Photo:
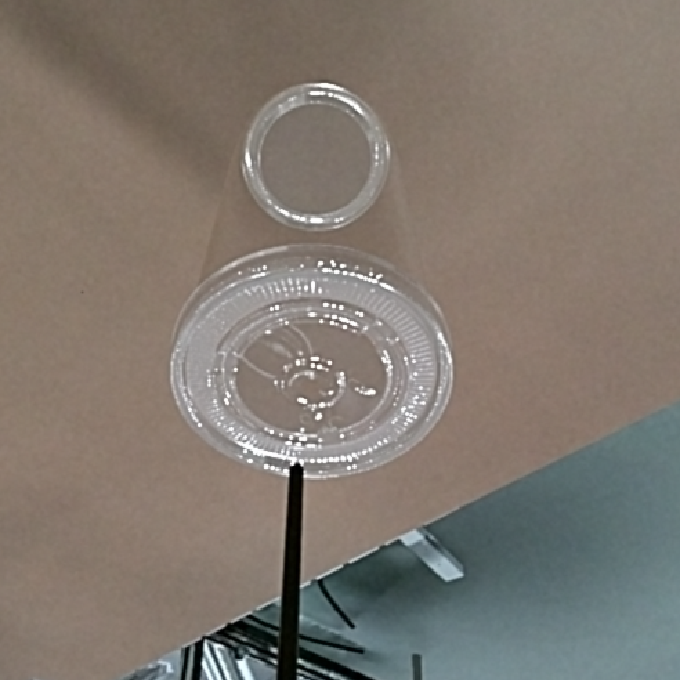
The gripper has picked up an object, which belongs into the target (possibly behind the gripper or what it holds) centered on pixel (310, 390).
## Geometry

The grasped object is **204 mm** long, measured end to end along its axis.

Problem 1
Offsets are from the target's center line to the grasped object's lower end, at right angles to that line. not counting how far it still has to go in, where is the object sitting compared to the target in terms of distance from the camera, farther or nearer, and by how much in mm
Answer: farther, 28 mm

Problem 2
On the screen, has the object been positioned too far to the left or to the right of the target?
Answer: It has been positioned too far to the left.

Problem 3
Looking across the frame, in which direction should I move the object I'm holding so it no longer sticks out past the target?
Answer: To the right.

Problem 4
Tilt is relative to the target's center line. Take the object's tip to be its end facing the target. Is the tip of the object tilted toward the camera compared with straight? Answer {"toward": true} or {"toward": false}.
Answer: {"toward": false}

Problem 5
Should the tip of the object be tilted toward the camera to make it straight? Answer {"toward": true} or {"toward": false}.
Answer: {"toward": true}

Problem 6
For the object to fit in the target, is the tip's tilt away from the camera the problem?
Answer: Yes
